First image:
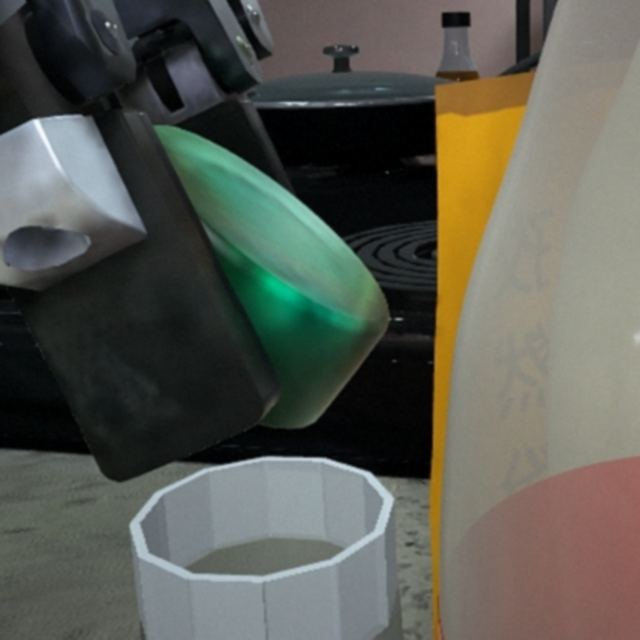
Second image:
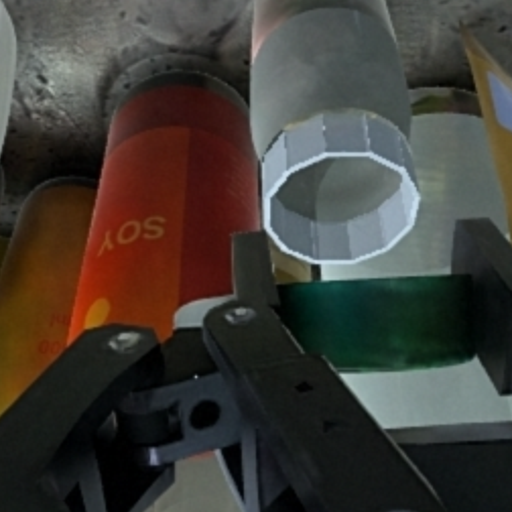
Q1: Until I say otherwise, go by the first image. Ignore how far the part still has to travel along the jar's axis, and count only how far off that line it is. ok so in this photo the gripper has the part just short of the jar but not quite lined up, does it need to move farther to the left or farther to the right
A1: farther to the right
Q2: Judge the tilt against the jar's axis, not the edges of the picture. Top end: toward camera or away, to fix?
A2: away
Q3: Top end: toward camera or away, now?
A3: toward
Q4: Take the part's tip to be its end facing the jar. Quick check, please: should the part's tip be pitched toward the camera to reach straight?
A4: Yes
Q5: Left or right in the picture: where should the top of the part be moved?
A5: Left
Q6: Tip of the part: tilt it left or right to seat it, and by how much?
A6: Right by 38.7°
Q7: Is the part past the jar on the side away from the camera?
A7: Yes
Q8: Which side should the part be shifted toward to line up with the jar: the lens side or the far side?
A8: the lens side
